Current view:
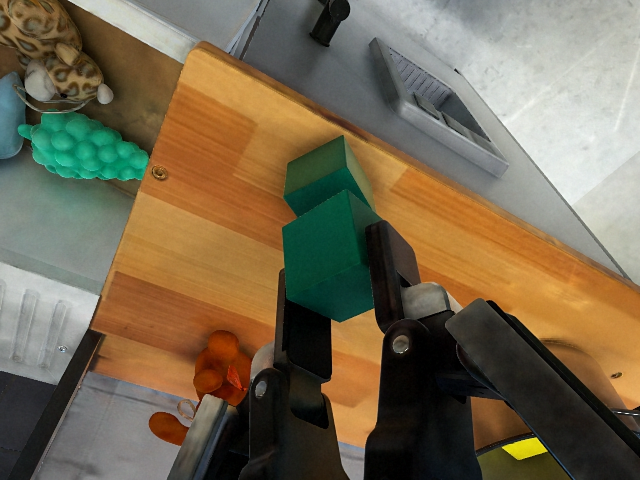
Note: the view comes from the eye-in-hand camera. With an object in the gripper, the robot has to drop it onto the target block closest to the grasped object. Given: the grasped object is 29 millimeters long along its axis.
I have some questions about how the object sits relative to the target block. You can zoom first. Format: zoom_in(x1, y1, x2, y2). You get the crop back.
zoom_in(180, 80, 440, 340)
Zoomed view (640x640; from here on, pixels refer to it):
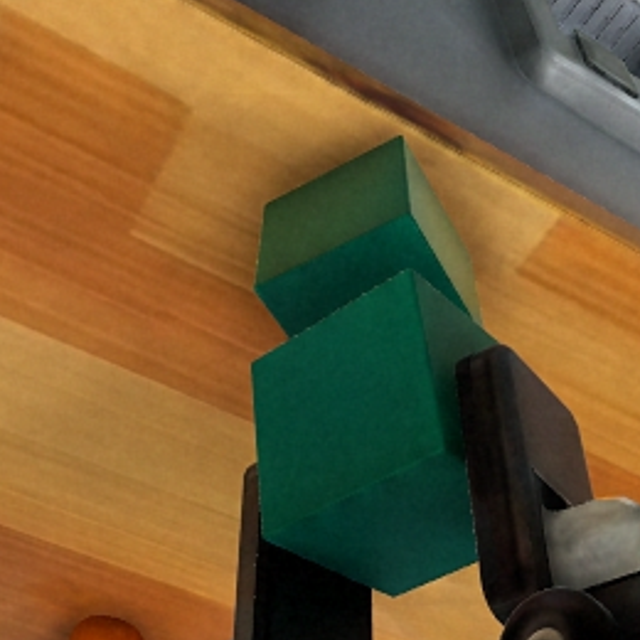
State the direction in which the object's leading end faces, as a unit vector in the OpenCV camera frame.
[-0.11, -0.81, 0.58]
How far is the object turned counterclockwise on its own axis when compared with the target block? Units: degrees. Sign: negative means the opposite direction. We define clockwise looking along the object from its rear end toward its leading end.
10
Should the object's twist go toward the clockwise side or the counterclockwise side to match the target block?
clockwise
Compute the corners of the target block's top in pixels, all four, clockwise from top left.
[250, 289], [410, 211], [489, 346], [339, 410]
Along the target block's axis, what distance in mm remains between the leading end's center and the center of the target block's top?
20 mm
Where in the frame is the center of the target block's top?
[372, 318]
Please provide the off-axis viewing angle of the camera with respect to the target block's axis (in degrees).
35°
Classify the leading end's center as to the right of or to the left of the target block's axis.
right
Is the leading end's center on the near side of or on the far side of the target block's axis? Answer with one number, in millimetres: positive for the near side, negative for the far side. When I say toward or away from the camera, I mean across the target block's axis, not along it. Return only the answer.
7
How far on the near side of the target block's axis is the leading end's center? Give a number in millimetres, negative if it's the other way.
7
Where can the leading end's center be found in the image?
[387, 359]
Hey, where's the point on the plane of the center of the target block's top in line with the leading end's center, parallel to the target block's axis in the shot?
[383, 285]
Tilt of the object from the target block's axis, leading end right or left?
left
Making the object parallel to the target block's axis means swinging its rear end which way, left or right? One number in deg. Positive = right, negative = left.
-5
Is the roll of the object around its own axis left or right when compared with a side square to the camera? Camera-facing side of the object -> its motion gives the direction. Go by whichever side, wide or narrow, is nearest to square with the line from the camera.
left
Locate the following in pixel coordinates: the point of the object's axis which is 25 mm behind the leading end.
[411, 506]
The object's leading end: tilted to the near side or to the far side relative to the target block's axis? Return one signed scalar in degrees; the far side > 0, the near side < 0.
-15
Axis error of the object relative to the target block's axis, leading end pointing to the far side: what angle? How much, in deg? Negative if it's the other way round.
-15
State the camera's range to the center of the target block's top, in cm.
17.1 cm
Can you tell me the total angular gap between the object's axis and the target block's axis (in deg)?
16°
